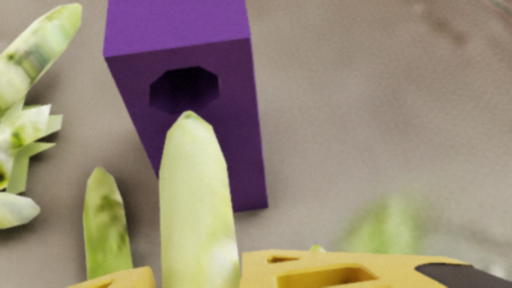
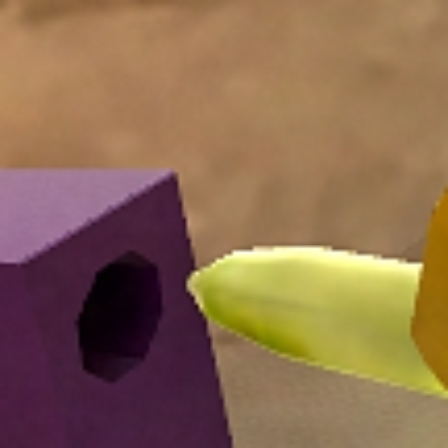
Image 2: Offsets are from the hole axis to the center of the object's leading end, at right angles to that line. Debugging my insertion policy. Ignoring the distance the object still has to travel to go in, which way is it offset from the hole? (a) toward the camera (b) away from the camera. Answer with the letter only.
a
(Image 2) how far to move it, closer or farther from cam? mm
farther, 1.2 mm
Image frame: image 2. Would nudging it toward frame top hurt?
Yes
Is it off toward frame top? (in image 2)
Yes
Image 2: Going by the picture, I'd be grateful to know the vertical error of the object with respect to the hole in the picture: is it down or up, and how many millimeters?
Up, 5.2 mm
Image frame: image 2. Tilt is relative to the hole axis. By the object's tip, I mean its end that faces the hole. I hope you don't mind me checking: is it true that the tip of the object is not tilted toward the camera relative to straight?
No
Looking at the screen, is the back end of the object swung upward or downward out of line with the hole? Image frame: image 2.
downward
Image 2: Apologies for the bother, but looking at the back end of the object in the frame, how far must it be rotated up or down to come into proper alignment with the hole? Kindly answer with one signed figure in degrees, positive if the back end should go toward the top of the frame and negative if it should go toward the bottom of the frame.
+6°
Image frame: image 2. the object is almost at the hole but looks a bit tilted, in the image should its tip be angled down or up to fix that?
its tip should be angled down.
